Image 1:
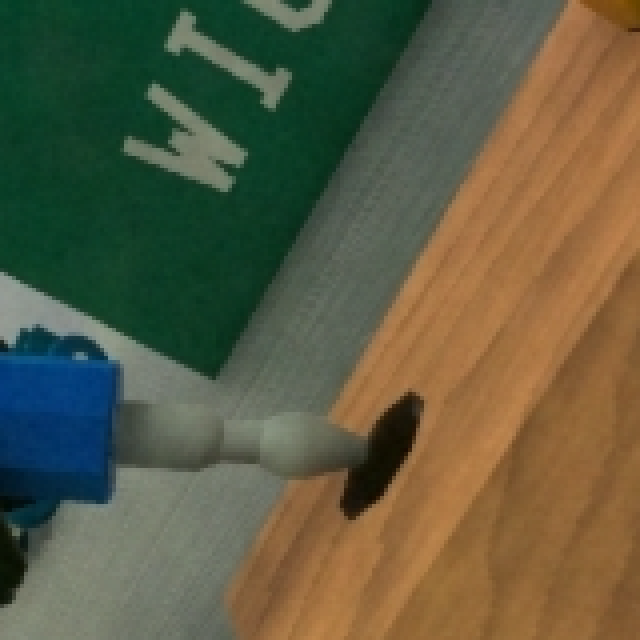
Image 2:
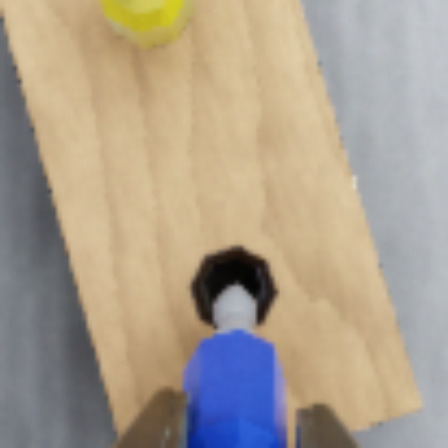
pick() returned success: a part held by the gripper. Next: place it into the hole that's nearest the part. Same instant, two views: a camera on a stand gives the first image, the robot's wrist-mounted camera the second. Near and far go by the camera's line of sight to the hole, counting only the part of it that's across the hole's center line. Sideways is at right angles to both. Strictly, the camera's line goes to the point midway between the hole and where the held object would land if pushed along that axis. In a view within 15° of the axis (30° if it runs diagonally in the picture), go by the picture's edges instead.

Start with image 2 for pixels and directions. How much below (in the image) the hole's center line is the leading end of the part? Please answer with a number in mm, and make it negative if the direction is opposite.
0.0

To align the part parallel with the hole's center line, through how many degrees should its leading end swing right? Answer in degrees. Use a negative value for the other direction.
0

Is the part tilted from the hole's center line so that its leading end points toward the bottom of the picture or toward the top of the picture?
up

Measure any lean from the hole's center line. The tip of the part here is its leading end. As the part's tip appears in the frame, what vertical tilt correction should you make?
Tip tilted down
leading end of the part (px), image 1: [368, 451]
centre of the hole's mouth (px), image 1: [380, 456]
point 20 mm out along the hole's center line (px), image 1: [116, 319]
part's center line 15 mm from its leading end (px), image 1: [145, 435]
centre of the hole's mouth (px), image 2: [233, 290]
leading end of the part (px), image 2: [235, 290]
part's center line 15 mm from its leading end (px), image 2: [234, 362]
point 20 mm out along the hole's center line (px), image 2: [234, 299]
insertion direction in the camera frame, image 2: [-0.06, 0.16, 0.99]
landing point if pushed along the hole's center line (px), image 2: [235, 290]
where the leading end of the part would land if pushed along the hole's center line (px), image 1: [380, 457]
